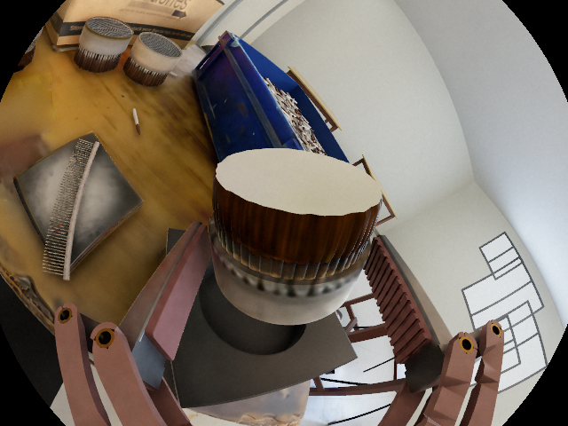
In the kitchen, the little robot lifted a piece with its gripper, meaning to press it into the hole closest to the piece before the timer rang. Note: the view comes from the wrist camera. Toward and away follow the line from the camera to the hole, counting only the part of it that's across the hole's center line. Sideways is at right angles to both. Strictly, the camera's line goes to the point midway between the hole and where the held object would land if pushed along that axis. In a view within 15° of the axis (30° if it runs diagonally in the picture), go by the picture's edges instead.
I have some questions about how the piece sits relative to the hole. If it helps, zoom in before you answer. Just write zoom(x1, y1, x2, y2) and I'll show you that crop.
zoom(120, 116, 430, 426)
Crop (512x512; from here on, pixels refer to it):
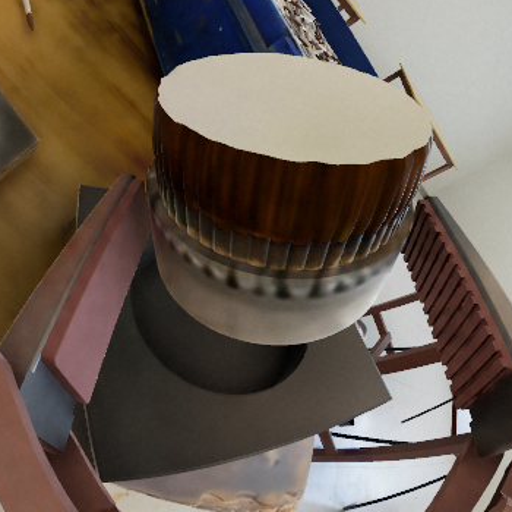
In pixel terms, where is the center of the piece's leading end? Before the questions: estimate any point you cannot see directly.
(272, 243)
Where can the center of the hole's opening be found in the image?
(226, 303)
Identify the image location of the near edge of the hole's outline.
(171, 372)
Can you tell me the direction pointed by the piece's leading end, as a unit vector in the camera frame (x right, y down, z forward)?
[-0.11, 0.84, 0.53]
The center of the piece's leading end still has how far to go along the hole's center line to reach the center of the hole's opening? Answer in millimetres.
45.4 mm
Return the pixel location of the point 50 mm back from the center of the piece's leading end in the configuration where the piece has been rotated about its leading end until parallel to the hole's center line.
(352, 131)
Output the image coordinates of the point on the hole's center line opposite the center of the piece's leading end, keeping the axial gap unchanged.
(273, 242)
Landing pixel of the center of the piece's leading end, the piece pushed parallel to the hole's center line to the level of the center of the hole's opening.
(226, 304)
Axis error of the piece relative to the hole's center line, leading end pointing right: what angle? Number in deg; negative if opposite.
18.7
